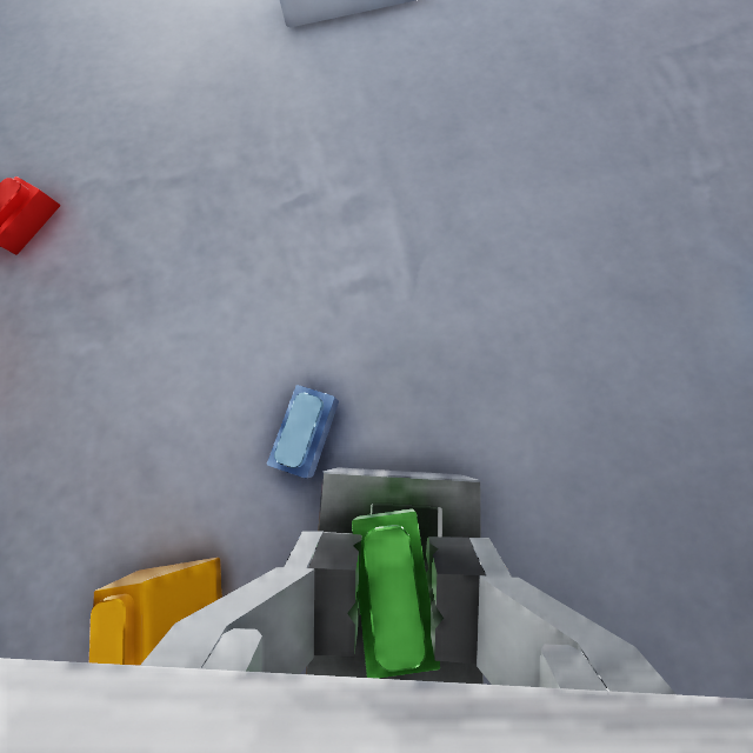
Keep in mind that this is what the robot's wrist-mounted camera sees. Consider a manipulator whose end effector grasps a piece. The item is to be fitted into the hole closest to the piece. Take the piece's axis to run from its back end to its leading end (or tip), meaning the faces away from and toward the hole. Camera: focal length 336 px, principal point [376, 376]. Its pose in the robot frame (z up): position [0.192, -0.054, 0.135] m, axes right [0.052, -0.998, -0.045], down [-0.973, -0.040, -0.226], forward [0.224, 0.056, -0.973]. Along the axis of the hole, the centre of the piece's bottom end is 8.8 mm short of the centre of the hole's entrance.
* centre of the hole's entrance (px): [404, 573]
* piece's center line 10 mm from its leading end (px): [393, 589]
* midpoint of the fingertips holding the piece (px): [394, 559]
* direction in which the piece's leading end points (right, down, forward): [0.04, 0.33, 0.94]
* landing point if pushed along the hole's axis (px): [392, 567]
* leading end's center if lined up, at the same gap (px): [405, 585]
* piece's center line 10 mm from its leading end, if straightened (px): [393, 595]

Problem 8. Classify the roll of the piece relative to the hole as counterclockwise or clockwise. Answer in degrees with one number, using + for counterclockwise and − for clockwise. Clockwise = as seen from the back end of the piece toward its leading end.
11

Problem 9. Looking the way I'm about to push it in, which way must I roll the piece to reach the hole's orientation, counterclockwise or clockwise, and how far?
Clockwise, 11°.

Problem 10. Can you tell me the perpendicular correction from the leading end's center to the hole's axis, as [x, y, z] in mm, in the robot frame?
[-1.3, -3.2, 0.0]

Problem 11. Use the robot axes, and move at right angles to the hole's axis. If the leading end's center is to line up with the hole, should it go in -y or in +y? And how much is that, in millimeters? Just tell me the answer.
-y, 3 mm

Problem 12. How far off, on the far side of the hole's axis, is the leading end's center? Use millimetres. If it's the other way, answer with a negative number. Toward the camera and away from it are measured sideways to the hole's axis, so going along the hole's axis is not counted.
-2

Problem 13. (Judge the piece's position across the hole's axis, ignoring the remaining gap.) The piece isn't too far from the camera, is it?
No, it isn't.

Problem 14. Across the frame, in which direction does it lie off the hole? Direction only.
left

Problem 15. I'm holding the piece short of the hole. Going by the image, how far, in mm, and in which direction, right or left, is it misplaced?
3 mm, left

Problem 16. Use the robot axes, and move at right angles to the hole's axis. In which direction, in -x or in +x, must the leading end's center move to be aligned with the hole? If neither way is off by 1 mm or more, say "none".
-x

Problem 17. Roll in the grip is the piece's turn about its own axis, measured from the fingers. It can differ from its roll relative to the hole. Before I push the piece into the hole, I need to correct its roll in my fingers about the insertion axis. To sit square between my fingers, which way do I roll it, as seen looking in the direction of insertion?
Clockwise

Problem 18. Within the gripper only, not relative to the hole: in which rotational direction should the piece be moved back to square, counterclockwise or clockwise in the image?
Clockwise

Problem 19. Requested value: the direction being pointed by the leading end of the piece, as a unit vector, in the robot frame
[-0.10, 0.00, -0.99]

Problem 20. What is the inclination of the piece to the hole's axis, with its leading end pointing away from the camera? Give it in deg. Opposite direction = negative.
6

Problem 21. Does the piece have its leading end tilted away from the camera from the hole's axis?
yes

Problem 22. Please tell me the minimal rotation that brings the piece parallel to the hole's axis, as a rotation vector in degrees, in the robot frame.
[0, -6, 0]
